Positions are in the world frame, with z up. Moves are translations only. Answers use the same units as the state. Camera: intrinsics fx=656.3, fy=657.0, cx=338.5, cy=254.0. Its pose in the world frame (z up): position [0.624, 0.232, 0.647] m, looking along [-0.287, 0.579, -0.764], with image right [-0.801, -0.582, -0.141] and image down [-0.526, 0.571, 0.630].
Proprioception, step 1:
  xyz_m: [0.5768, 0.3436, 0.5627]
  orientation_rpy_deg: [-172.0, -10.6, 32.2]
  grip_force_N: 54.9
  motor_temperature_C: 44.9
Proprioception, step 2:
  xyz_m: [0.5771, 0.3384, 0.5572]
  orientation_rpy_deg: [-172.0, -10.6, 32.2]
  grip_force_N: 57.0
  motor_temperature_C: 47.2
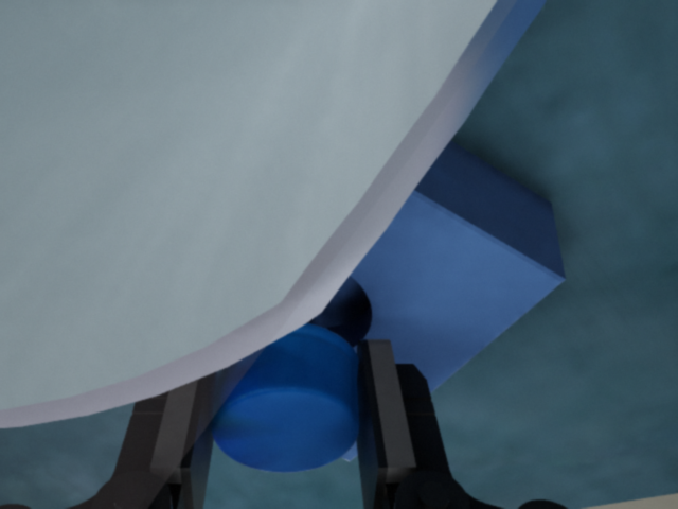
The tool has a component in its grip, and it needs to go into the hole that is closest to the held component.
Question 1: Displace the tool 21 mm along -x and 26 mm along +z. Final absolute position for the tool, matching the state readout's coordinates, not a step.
[0.5561, 0.3384, 0.5832]

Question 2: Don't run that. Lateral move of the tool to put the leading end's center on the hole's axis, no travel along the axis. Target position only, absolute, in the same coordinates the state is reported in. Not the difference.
[0.5784, 0.3359, 0.5572]

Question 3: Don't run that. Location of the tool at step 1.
[0.5768, 0.3436, 0.5627]

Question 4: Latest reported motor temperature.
47.2 C

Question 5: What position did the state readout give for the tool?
[0.5771, 0.3384, 0.5572]
